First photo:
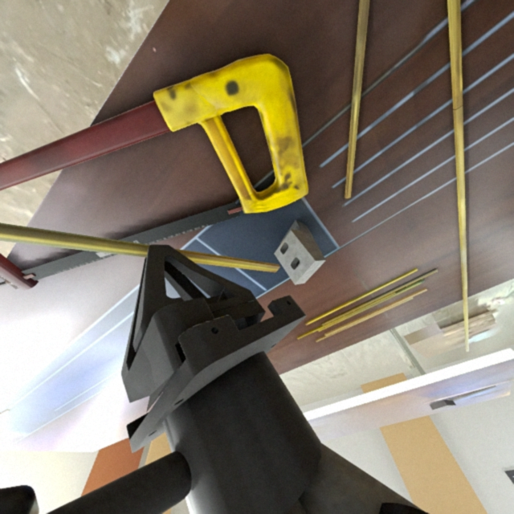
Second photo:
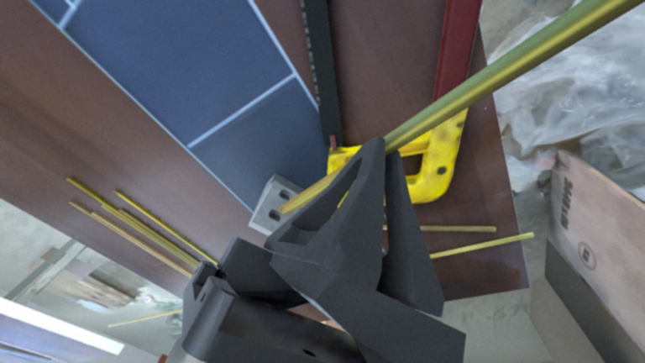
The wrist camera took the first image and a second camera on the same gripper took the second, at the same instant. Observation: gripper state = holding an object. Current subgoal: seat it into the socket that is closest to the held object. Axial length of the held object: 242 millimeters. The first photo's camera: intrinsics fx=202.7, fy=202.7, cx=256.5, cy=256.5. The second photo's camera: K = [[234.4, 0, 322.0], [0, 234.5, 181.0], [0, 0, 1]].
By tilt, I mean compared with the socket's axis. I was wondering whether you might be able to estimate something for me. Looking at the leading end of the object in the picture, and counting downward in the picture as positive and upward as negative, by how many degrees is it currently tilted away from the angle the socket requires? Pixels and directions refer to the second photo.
+3.8°
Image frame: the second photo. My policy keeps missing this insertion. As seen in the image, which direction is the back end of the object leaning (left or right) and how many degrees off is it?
Right, 7.7 degrees
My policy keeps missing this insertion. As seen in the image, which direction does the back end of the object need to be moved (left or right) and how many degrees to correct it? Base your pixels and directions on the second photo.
Left, 7.7 degrees
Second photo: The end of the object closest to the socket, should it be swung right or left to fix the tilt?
It should be swung right.
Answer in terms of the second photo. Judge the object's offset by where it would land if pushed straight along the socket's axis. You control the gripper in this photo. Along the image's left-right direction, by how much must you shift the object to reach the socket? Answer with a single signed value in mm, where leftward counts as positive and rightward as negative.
-2.7 mm
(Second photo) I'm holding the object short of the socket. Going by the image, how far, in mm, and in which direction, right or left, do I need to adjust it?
2.7 mm, right
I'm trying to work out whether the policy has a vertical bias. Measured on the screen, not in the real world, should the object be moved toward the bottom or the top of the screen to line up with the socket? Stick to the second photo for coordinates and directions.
Top
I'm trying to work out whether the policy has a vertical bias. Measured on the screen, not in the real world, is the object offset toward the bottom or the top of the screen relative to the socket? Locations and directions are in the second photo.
Bottom
